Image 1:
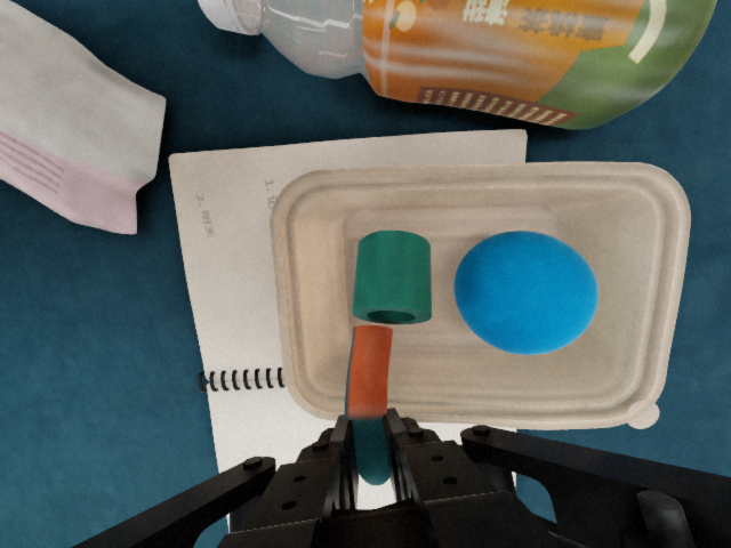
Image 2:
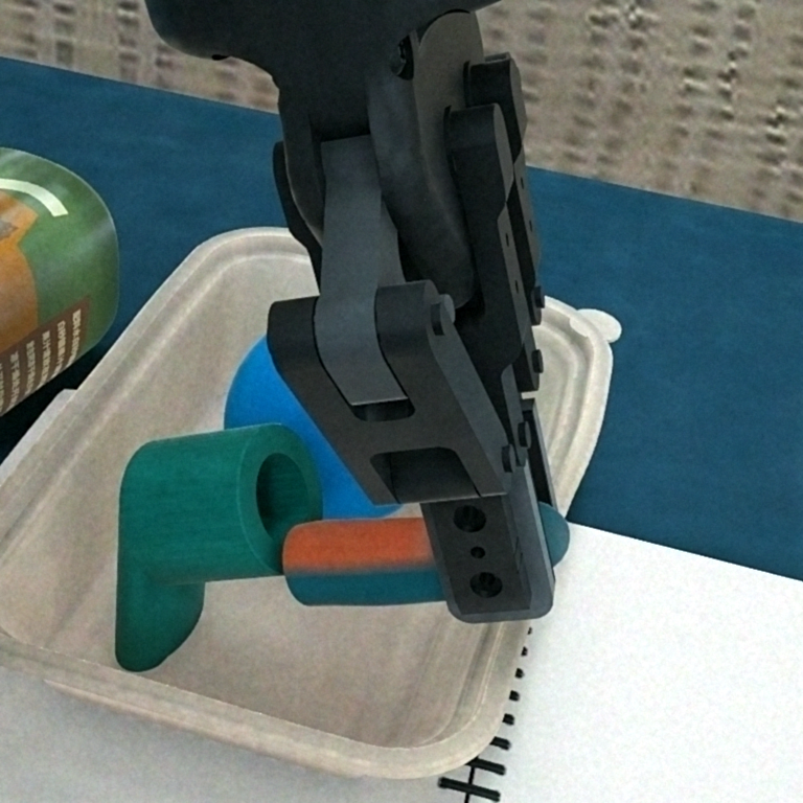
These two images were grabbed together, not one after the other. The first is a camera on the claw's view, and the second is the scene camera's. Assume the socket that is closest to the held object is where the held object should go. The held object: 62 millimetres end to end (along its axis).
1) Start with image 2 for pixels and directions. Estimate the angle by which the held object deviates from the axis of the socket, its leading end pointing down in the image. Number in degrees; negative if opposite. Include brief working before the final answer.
Leading end at (304, 564)
50 mm back along its center line: (510, 548)
If it were straight, that would be at (507, 545)
The difference has a component of 2.6 px down in the image
At about 4.84 px/mm, that's 2.6 / 4.84 = 0.5 mm
Its tail end leans asin(0.5 / 50) = 1° that way, so its leading end points up in the image
Answer: -1
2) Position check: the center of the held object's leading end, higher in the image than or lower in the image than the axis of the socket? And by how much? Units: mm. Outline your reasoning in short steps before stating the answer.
Leading end at (304, 564), socket at (282, 498)
Gap along the axis ≈ 3.3 mm
Pushed straight in, it lands at (292, 565)
Its miss has a component of 67.3 px down in the image
Scale that way ≈ 4.47 px/mm
Offset = 67.3 / 4.47 = 15.1 mm
Answer: Lower, 15.1 mm
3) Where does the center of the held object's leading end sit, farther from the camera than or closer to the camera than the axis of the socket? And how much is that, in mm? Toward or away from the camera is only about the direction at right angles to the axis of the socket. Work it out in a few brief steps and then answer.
Image 2: leading end at (304, 564), socket at (282, 498)
Image 1: leading end at (373, 328), socket at (391, 316)
Let g be the gap along the axis, d the offset away from image 2's camera, and s the offset downward in image 2
s ≈ 15.1 mm
In image 2 it looks 3.2 mm out along the axis: 0.84 g + 0.55 d - 0.02 s = 3.2
In image 1 it looks -8.4 mm across the axis (right is positive): 0.79 d - 0.62 s = -8.4
Solving: g = 3.4 mm, d = 1.2 mm
Answer: Farther, 1.2 mm
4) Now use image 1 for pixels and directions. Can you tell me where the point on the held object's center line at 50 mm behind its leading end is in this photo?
(367, 450)
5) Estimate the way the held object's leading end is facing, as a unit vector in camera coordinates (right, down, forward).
[0.06, -0.94, 0.34]
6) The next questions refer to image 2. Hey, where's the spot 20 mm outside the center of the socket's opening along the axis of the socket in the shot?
(359, 489)
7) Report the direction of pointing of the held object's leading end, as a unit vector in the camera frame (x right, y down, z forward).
[-0.89, 0.12, 0.45]
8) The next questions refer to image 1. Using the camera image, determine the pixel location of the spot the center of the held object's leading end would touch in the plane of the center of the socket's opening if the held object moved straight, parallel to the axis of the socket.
(373, 321)
